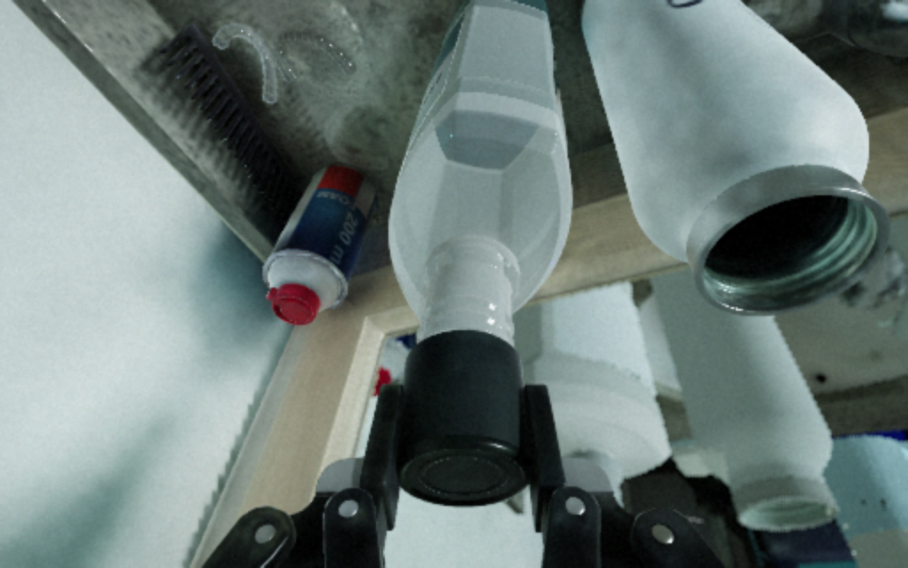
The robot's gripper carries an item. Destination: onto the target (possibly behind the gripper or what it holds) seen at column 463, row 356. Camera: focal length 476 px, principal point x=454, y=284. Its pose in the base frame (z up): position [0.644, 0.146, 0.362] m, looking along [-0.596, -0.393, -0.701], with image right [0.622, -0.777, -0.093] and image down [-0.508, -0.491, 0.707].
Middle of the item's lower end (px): x=463, y=367
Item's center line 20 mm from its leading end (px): x=462, y=417
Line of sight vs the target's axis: 54 degrees
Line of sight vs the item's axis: 52 degrees
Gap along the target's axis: 5.3 mm
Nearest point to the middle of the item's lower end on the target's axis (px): x=462, y=368
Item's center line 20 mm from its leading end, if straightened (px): x=458, y=418
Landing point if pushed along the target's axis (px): x=464, y=355

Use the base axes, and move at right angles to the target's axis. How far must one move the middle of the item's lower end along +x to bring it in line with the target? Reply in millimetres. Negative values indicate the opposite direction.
-0.9

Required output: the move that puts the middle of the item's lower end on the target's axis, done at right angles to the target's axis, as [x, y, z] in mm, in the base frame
[-0.9, -0.2, 0.0]

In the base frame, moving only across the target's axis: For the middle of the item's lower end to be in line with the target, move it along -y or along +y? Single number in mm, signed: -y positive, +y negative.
0.2

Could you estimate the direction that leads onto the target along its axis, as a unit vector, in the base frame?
[0.00, 0.00, -1.00]

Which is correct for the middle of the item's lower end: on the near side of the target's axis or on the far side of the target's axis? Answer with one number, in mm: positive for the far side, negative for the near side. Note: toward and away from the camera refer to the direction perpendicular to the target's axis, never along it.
-0.8

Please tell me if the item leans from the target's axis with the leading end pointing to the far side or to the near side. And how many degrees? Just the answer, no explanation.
3 degrees to the far side

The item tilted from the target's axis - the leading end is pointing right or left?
Left
